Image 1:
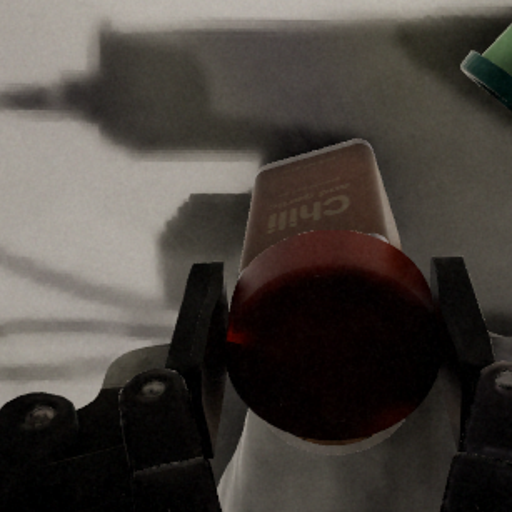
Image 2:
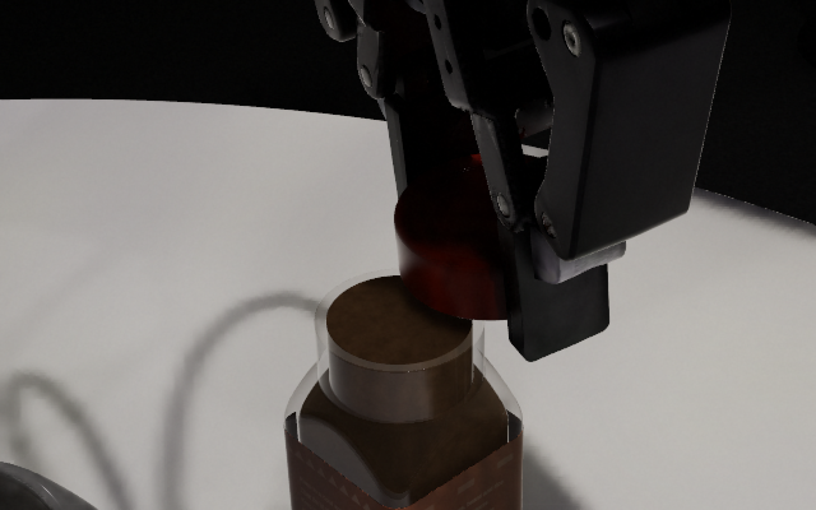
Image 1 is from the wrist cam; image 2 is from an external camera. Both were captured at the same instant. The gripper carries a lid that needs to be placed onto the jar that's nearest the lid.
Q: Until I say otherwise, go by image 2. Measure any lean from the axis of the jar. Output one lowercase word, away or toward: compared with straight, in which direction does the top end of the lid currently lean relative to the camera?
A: toward
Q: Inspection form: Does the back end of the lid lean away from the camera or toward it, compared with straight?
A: The back end leans 2° toward the camera.
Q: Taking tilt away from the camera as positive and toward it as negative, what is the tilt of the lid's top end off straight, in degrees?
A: -2°
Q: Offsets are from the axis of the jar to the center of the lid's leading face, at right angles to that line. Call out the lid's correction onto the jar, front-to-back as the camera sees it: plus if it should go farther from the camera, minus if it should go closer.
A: -11 mm
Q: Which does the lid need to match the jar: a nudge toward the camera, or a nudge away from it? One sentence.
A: It needs a nudge toward the camera.
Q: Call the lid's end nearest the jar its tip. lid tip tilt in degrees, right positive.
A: 4
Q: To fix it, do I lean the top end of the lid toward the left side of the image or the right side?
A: Right side
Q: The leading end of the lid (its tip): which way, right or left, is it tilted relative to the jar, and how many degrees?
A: Right, 4°
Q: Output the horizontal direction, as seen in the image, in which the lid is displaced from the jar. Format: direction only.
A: right
